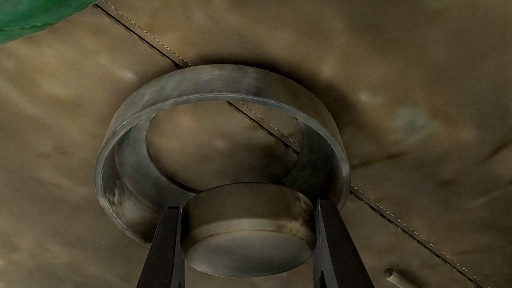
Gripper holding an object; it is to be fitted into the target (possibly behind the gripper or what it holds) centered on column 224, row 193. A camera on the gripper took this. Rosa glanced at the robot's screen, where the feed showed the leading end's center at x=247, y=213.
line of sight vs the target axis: 50°
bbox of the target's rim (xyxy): [102, 102, 343, 260]
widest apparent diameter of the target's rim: 241 px
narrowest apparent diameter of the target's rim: 158 px
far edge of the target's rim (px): x=225, y=260
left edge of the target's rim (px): x=103, y=194
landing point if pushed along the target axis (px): x=247, y=195
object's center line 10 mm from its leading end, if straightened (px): x=248, y=248
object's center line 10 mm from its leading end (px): x=248, y=252
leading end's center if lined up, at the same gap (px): x=223, y=211
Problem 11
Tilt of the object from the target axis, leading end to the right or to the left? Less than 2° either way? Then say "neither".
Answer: neither
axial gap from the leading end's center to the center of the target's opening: 5.6 mm
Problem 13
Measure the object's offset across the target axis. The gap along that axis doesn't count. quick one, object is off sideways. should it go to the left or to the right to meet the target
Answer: to the left
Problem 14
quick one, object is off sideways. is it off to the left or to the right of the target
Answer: to the right
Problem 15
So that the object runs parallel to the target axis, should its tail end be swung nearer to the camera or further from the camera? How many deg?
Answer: 12° nearer
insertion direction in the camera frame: [-0.03, -0.70, 0.72]
